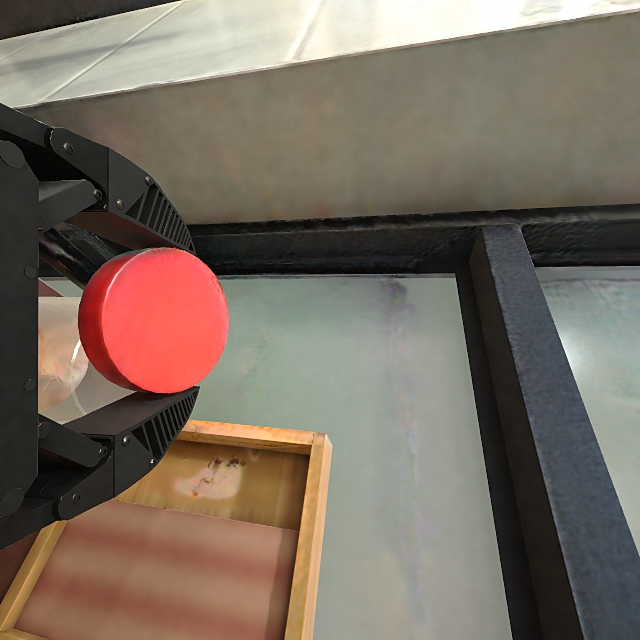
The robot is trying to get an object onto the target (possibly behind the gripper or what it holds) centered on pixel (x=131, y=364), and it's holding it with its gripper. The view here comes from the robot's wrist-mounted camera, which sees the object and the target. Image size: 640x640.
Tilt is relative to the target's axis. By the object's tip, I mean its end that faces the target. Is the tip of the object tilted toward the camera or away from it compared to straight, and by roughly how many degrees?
Away from the camera, 14°
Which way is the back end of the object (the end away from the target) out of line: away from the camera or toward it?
Toward it
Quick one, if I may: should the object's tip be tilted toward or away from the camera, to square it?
Toward
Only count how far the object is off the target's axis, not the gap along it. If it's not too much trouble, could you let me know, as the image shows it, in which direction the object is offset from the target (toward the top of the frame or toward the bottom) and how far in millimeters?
Toward the top of the frame, 23.5 mm
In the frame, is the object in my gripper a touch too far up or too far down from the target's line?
up
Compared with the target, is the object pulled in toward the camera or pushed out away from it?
Pulled in
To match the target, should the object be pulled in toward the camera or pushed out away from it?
Pushed out
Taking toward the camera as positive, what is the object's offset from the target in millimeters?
3.5 mm
